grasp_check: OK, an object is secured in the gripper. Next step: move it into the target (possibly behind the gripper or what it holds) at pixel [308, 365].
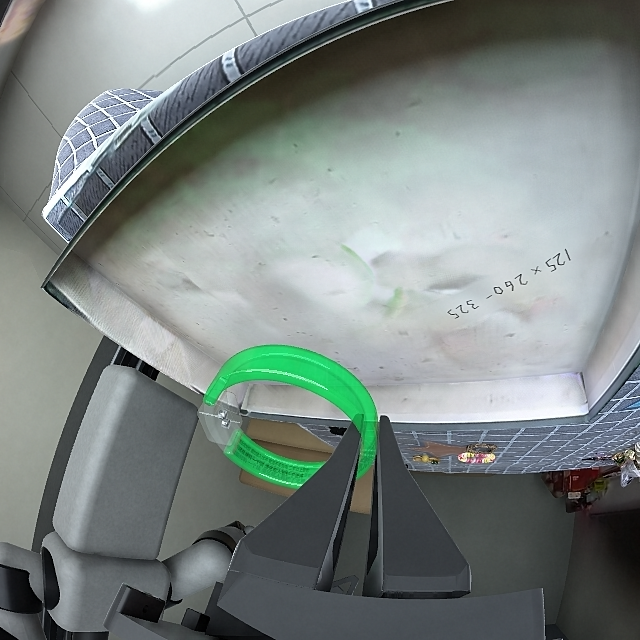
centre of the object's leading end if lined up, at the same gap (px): [295, 416]
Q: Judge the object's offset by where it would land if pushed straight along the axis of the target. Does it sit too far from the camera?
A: Yes.
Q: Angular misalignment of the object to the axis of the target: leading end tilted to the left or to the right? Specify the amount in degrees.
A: right, 3 deg
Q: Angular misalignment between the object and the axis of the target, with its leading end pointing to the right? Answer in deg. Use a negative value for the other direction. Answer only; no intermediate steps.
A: 3
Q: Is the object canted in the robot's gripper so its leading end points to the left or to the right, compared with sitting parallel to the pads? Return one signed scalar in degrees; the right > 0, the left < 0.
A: -1
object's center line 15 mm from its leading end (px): [284, 444]
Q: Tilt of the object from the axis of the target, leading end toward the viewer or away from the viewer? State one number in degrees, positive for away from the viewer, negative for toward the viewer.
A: 26
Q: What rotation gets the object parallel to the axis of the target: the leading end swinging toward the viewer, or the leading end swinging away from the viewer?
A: toward
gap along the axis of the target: 24.2 mm
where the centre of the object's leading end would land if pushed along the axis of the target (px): [306, 366]
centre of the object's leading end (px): [293, 417]
